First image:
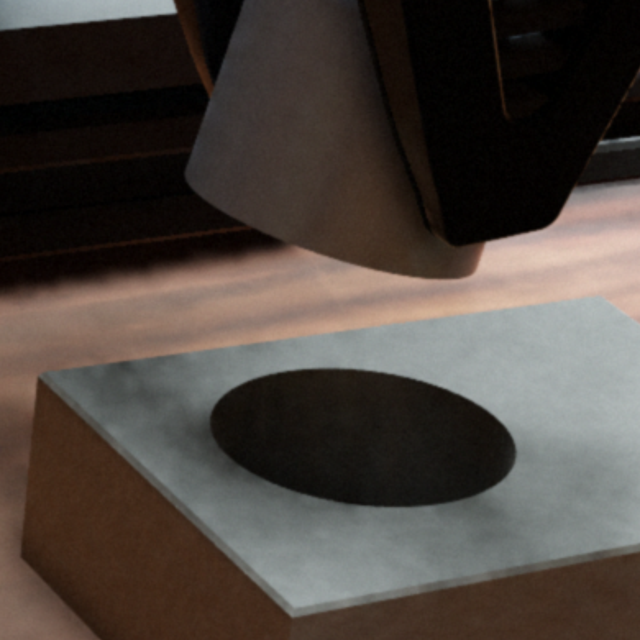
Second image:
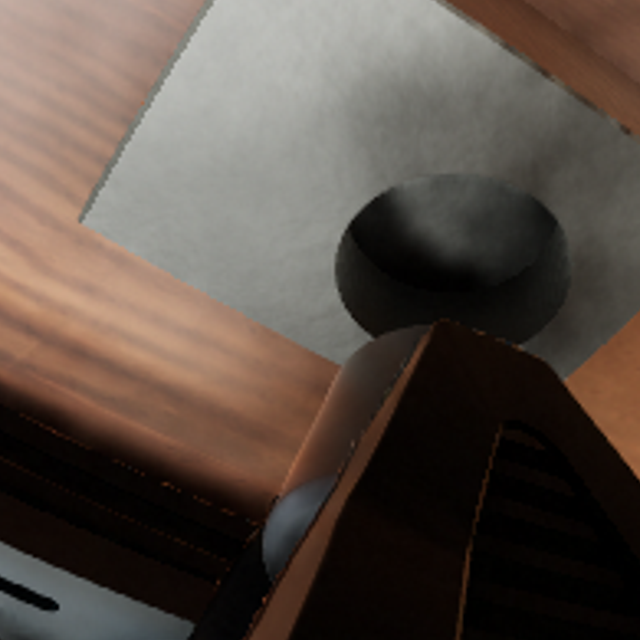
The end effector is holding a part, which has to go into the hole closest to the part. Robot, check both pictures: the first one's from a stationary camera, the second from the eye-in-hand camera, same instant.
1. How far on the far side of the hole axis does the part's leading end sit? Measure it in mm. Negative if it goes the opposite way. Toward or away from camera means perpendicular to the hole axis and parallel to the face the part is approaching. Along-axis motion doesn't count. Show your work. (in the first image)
The first image: leading end at (332, 219), hole at (364, 435)
The second image: leading end at (453, 433), hole at (453, 275)
Let g be the gap along the axis, d the offset away from the first image's camera, and s the offset to the right in the first image
s ≈ -6.3 mm
In the first image it looks 22.0 mm out along the axis: 0.9 g + 0.44 d = 22.0
In the second image it looks -0.5 mm across the axis (right is positive): -0.95 d - 0.33 s = -0.5
Solving: g = 23.1 mm, d = 2.7 mm
Answer: +2.7
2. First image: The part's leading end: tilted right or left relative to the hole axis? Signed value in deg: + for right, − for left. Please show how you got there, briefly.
Leading end at (332, 219)
10 mm back along its center line: (361, 131)
If it were straight, that would be at (343, 131)
The difference has a component of 18.4 px right
At about 9.65 px/mm, that's 18.4 / 9.65 = 1.9 mm
Its tail end leans asin(1.9 / 10) = 11° that way, so its leading end points left
Answer: -11
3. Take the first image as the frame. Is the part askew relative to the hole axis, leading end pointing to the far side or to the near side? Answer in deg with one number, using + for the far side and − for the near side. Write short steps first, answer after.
If it were straight, the part would be seen about 67° from end-on
It's seen about 77° from end-on
Its tail end leans 77 - 67 = 10° to the far side, so its leading end points to the near side
Answer: -10
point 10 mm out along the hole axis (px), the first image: (375, 350)
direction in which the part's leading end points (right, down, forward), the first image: [-0.33, 0.92, 0.20]
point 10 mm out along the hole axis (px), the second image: (455, 322)
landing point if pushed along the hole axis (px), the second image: (451, 312)
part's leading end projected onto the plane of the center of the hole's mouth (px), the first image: (306, 417)
